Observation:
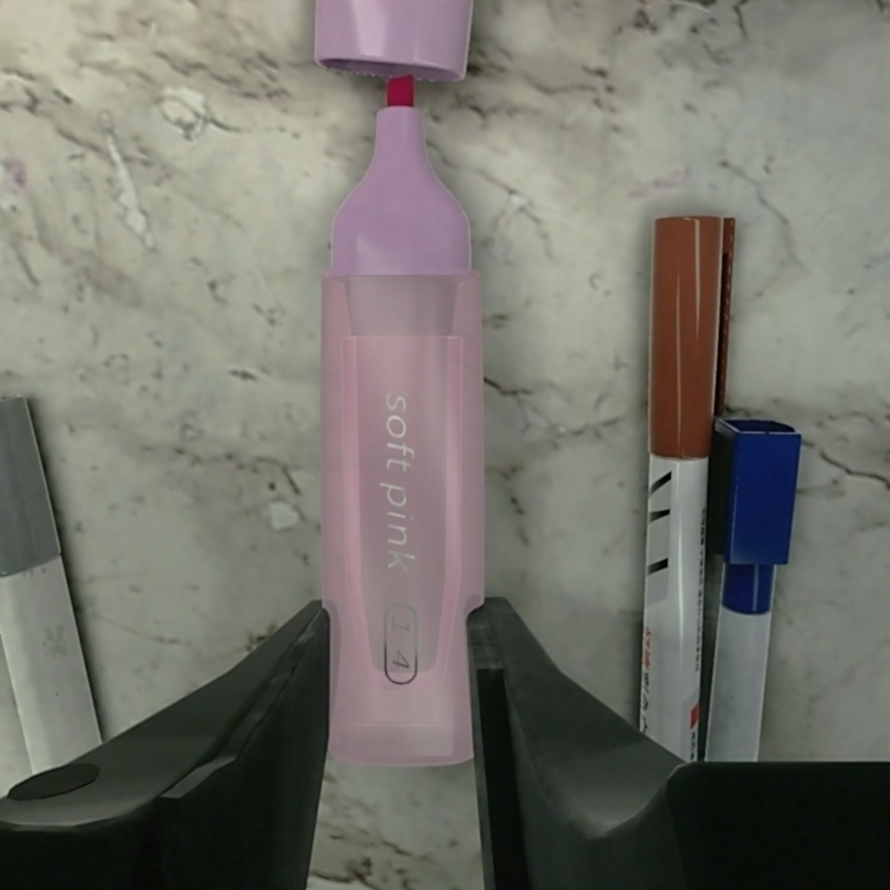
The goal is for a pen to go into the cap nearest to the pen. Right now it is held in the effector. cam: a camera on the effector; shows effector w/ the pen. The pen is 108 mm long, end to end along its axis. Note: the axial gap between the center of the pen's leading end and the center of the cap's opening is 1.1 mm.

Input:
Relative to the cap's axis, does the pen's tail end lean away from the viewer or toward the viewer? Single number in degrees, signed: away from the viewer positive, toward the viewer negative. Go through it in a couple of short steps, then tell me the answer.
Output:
If it were straight, the pen would be seen about 82° from end-on
It's seen about 72° from end-on
Its tail end leans 82 - 72 = 10° toward the viewer, so its leading end points away from the viewer
Answer: -10

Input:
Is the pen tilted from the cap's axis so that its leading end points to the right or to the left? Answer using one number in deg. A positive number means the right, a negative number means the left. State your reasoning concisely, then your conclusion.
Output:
Leading end at [400, 74]
50 mm back along its center line: [402, 398]
If it were straight, that would be at [377, 391]
The difference has a component of 24.2 px to the right
At about 6.11 px/mm, that's 24.2 / 6.11 = 4.0 mm
Its tail end leans asin(4.0 / 50) = 5° that way, so its leading end points to the left
Answer: -5

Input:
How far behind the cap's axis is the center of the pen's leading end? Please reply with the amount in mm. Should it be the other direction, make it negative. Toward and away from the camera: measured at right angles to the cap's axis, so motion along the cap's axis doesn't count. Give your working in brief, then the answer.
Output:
Leading end at [400, 74], cap at [390, 69]
Gap along the axis ≈ 1.1 mm
Pushed straight in, it lands at [400, 66]
Its miss has a component of 4.2 px toward the viewer
Scale that way ≈ 1.04 px/mm
Offset = 4.2 / 1.04 = 4.0 mm
Answer: -4.0

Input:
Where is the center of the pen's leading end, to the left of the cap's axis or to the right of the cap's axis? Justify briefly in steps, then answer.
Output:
Leading end at [400, 74], cap at [390, 69]
Gap along the axis ≈ 1.1 mm
Pushed straight in, it lands at [400, 66]
Its miss has a component of 9.9 px to the right
Scale that way ≈ 6.43 px/mm
Offset = 9.9 / 6.43 = 1.5 mm
Answer: Right
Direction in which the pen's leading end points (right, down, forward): [0.00, -1.00, -0.09]
